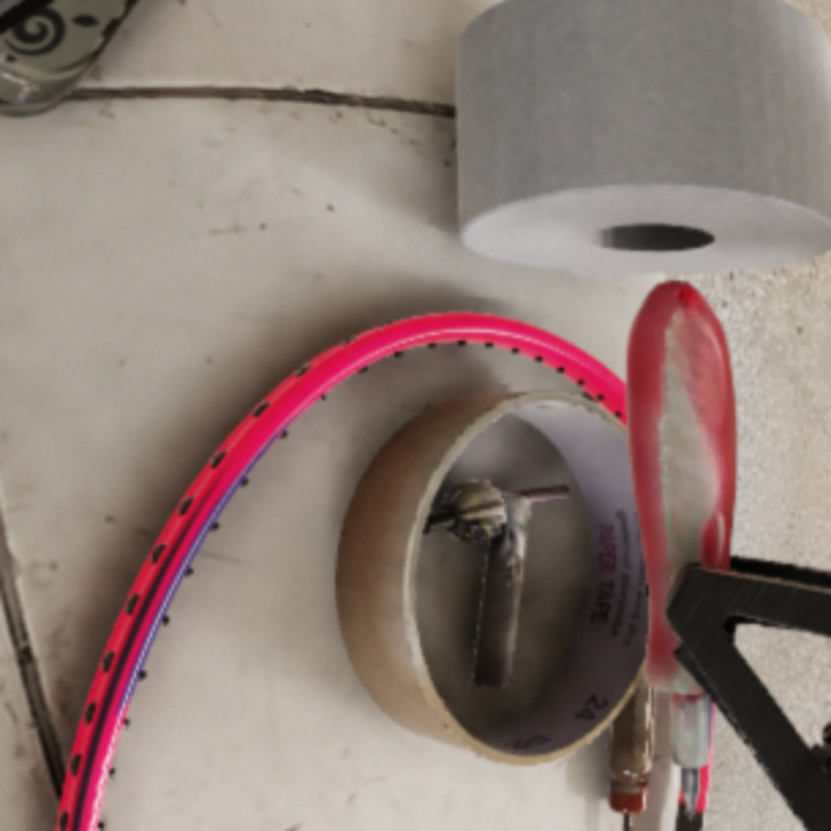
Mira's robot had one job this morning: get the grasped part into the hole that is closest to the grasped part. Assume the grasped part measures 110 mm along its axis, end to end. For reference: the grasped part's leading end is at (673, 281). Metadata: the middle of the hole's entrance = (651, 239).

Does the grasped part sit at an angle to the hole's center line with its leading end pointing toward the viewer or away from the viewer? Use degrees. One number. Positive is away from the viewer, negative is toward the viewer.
-1
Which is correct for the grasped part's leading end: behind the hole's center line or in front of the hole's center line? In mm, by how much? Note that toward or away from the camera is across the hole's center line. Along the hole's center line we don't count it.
Unclear from this view: probably between 22.0 mm in front and 11.0 mm in front. A closer look or another angle would help.
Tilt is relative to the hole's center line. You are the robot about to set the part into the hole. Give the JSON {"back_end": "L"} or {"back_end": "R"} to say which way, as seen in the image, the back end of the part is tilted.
{"back_end": "R"}
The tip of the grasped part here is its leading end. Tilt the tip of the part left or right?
Right
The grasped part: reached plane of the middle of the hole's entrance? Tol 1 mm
no
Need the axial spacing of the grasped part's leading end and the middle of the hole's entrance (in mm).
12.3 mm
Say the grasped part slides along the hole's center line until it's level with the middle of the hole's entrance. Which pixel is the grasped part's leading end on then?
(671, 220)
